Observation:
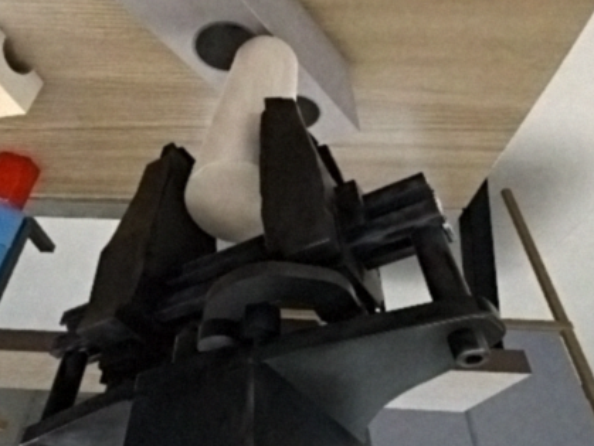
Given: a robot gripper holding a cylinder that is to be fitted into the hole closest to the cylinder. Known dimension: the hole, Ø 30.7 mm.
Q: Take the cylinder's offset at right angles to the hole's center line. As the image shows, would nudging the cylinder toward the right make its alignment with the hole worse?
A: Yes
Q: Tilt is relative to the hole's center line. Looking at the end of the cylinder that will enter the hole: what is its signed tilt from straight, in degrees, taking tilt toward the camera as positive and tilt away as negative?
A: -18.9°
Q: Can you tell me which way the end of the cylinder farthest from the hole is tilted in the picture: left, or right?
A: Left
